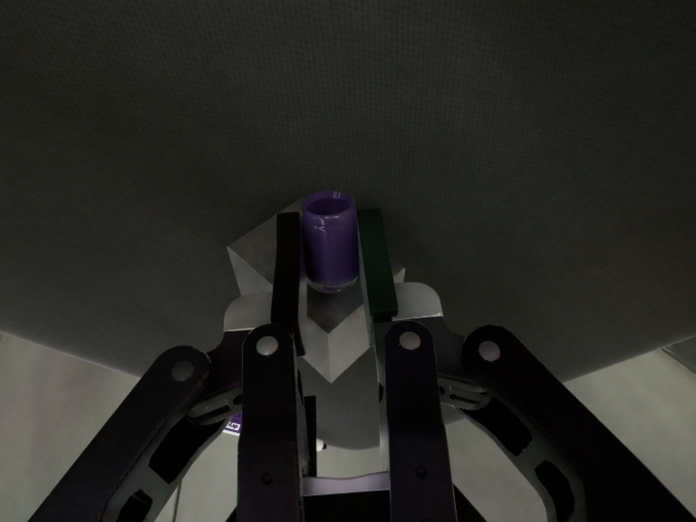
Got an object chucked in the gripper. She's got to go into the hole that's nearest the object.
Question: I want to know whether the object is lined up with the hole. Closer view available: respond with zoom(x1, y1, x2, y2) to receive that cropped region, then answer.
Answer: zoom(230, 200, 420, 390)
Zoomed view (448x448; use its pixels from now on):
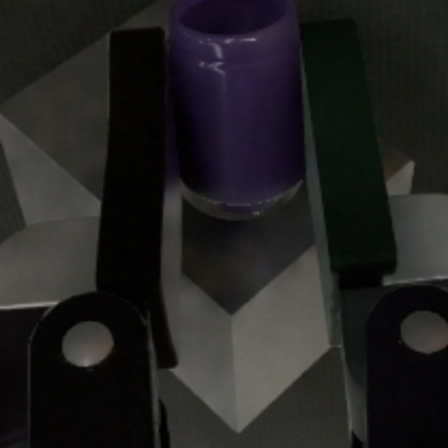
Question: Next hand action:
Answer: Tilt the object's rear end 14° nearer to the camera, pivoting on its leading end. Shift the object 0.8 mm to the left and 7.5 mm further from the camera. Then guide it straight in.
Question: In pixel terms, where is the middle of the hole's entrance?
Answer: [239, 167]
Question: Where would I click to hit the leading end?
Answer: [245, 194]
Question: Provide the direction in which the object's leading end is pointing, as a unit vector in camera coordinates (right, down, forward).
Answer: [0.04, 0.80, 0.59]
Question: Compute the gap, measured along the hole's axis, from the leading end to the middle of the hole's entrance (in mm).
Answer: 3.5 mm
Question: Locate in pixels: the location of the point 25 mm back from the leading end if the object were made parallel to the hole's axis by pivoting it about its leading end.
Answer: [241, 70]
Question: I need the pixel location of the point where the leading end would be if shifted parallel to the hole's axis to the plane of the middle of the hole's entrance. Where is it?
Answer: [245, 209]
